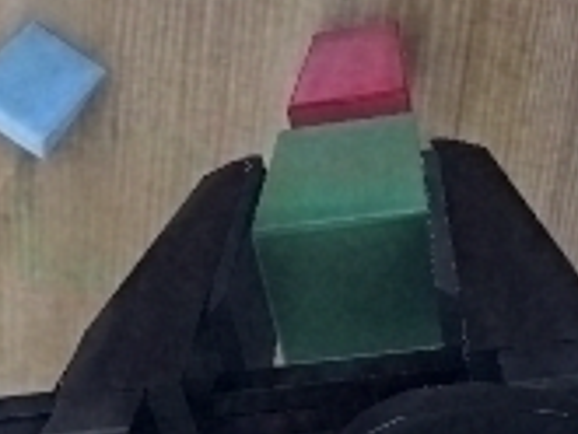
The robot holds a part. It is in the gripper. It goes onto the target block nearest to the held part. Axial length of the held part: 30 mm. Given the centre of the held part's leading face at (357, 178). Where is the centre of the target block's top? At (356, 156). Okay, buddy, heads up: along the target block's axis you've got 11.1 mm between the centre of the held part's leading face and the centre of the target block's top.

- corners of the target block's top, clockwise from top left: (284, 107), (409, 89), (426, 204), (306, 220)
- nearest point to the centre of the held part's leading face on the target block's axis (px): (355, 182)
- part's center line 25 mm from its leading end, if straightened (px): (352, 256)
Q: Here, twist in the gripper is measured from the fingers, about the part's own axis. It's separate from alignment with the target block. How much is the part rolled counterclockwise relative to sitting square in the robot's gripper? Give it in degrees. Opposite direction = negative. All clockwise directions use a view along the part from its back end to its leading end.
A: 1
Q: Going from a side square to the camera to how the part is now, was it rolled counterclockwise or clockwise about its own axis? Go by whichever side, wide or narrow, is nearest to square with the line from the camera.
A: counterclockwise
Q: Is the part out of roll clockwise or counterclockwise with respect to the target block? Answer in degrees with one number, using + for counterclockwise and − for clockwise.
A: 0
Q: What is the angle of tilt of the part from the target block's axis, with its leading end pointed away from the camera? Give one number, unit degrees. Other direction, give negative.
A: -6
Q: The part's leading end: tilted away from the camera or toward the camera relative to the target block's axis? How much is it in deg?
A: toward, 6°
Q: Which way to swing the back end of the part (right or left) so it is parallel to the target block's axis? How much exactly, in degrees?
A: left, 1°
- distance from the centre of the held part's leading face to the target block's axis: 1.1 mm
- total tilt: 6°
